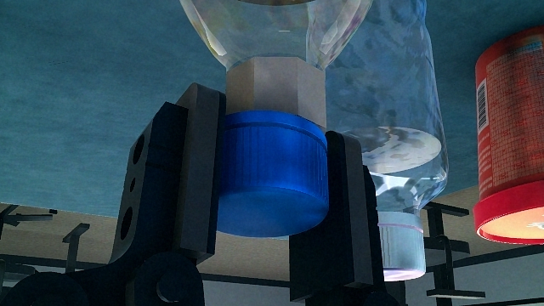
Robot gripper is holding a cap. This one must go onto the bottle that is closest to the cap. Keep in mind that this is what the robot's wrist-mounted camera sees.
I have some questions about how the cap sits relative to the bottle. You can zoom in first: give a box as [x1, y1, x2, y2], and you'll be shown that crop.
[130, 60, 370, 300]
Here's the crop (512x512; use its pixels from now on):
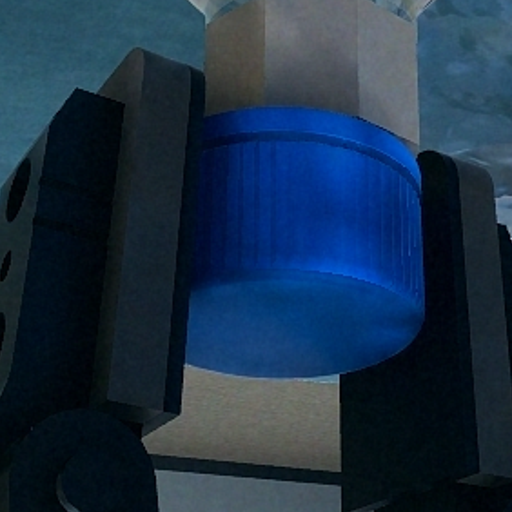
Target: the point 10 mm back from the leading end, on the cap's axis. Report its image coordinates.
[280, 263]
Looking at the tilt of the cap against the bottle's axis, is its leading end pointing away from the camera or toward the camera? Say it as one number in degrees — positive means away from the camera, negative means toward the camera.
8
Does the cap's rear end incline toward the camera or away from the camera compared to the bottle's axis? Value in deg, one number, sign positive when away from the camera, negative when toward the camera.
-8
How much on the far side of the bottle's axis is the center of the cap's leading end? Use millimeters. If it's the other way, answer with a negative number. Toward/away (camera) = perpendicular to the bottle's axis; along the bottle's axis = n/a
-0.3
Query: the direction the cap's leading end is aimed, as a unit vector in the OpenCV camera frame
[0.00, -0.87, 0.49]
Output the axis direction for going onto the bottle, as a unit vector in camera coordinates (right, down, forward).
[0.01, -0.93, 0.37]
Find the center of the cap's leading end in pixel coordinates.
[280, 182]
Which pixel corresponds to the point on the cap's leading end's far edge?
[281, 244]
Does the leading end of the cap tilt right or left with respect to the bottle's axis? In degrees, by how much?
1° left
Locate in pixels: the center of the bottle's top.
[309, 162]
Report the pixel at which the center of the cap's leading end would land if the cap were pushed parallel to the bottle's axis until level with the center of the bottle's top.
[281, 160]
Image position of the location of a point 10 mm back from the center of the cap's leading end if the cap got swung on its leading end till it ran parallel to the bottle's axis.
[279, 268]
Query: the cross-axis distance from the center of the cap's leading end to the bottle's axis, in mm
3.2
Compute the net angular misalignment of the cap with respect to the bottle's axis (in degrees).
8
